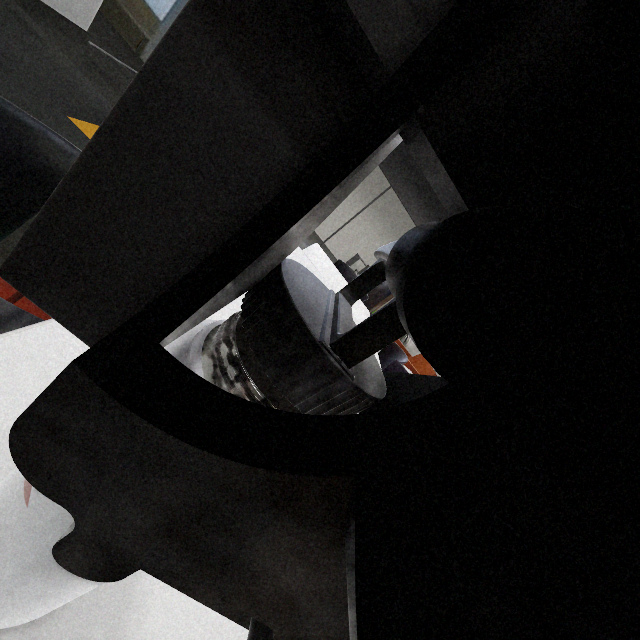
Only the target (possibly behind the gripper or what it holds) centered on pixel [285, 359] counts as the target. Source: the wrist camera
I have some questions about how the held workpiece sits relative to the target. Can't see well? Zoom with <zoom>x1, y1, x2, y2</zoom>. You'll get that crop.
<zoom>120, 170, 410, 460</zoom>
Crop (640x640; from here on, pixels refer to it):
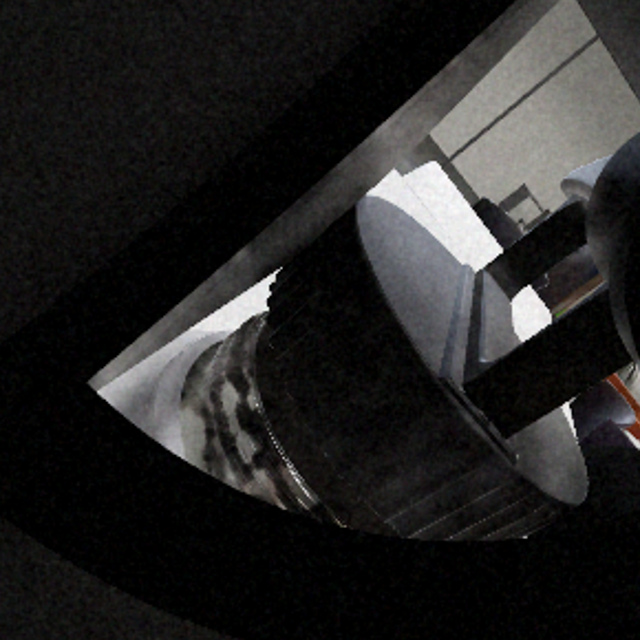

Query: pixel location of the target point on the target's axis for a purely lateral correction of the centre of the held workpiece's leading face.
[391, 400]

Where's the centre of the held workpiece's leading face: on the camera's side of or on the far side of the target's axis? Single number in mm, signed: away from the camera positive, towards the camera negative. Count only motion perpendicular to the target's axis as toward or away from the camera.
+2.6

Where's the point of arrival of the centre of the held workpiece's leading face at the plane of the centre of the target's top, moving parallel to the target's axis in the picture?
[372, 416]

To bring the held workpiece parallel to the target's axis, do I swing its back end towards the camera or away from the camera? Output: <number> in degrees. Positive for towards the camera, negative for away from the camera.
+1

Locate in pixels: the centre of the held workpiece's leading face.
[397, 398]

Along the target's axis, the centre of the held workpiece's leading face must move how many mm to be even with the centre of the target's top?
6.9 mm

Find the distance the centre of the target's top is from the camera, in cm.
11.7 cm

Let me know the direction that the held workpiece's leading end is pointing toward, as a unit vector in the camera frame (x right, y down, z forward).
[-0.77, 0.57, 0.28]

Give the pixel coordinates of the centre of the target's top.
[366, 418]

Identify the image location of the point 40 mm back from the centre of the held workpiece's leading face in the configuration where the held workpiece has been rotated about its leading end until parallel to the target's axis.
[562, 280]

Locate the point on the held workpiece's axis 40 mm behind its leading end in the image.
[562, 279]
